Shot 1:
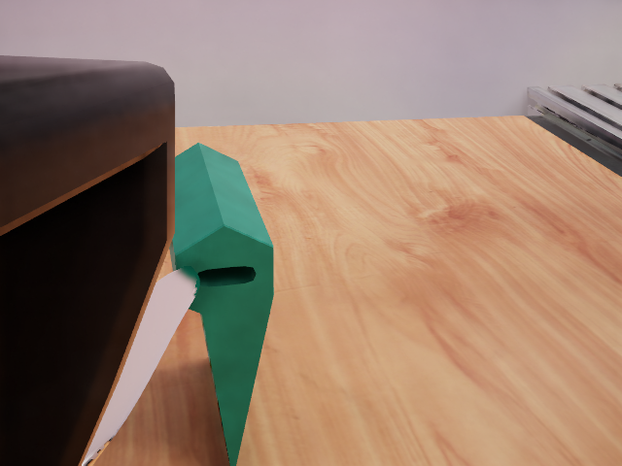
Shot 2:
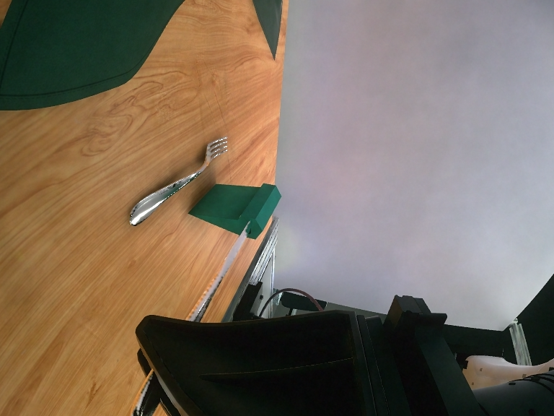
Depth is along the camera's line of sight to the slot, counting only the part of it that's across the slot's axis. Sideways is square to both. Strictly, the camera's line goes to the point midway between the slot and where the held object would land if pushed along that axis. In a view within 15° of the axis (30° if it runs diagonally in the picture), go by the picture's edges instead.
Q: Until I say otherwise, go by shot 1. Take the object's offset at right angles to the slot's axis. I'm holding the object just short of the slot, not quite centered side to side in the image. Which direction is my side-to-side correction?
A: Rightward.
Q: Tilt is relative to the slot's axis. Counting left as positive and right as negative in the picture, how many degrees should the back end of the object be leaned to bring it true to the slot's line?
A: -15°
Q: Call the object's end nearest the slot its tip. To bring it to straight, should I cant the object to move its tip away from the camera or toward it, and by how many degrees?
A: Tip toward the camera, 11°
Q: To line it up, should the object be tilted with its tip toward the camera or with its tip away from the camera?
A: Tilt it 11° with its tip toward the camera.
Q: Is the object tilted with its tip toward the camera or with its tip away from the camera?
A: It's tilted 11° with its tip away from the camera.
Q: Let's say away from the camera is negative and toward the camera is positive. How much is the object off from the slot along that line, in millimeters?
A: +6 mm
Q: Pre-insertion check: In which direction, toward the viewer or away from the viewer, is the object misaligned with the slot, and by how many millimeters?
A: Toward the viewer, 6 mm
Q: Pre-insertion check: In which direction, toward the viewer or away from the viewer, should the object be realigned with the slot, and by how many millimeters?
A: Away from the viewer, 6 mm
